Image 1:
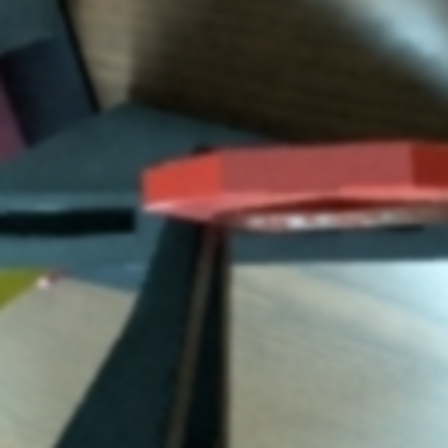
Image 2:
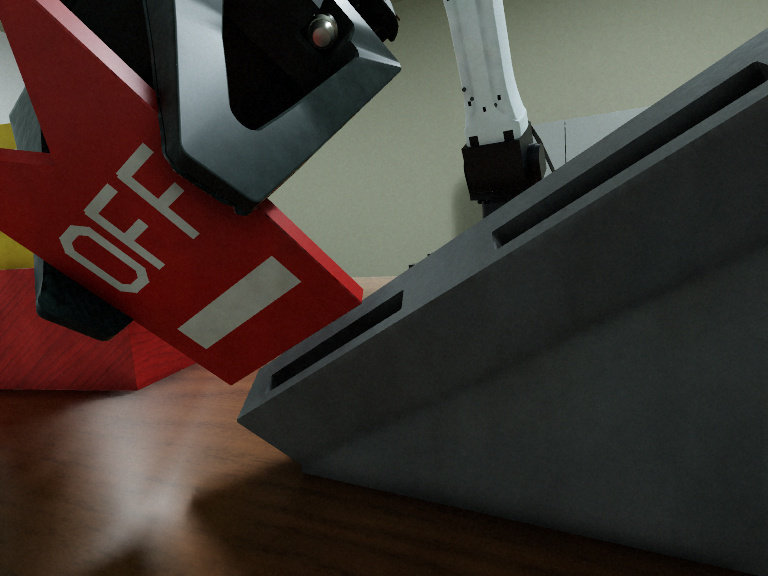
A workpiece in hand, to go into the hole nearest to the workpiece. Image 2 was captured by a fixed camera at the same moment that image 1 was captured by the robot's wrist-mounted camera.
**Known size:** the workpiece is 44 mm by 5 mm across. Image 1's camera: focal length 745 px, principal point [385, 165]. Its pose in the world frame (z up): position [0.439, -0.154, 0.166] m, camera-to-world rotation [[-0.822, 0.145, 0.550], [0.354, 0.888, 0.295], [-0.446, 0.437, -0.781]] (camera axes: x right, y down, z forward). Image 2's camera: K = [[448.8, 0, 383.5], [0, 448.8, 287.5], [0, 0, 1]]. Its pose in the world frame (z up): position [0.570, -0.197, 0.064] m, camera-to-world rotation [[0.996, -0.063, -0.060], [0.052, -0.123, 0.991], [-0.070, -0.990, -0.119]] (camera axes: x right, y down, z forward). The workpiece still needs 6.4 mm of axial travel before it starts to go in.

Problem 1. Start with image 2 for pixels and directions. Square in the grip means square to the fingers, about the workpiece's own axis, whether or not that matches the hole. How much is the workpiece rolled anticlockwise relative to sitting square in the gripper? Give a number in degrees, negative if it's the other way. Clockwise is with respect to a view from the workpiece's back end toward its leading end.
1

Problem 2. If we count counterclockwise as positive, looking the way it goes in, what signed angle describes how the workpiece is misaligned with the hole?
2°

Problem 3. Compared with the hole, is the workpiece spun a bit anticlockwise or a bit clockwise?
anticlockwise

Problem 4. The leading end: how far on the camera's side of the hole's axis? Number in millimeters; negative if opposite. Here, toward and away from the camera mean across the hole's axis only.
-3

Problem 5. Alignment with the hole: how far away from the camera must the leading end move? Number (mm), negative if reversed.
-3

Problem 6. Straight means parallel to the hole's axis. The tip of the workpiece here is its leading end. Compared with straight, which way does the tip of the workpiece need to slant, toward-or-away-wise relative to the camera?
Toward the camera

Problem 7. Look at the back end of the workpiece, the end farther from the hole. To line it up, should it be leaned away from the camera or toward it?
Away
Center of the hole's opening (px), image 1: [328, 218]
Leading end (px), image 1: [350, 216]
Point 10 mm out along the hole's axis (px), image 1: [327, 218]
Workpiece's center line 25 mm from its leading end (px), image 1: [346, 209]
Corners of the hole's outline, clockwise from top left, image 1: [231, 205], [423, 202], [424, 231], [231, 234]
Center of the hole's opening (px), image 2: [328, 346]
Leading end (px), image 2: [293, 341]
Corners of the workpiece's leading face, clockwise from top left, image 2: [237, 371], [364, 289], [362, 304], [230, 386]
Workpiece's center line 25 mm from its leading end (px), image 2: [205, 272]
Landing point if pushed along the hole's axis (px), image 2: [312, 357]
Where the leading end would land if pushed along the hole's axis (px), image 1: [350, 216]

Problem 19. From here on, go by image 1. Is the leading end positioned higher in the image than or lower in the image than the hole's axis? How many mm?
1 mm higher

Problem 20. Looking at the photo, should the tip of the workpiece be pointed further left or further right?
It should be pointed further left.

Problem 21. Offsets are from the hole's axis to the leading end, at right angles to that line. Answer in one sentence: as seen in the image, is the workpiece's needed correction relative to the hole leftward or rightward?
Its needed correction is leftward.

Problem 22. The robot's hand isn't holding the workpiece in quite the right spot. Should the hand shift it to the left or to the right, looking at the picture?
It should shift it to the left.

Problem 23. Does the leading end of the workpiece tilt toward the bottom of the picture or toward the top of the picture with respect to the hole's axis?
Down

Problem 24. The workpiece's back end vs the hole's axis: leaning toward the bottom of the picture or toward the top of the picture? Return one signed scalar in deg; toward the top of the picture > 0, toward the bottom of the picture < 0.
3
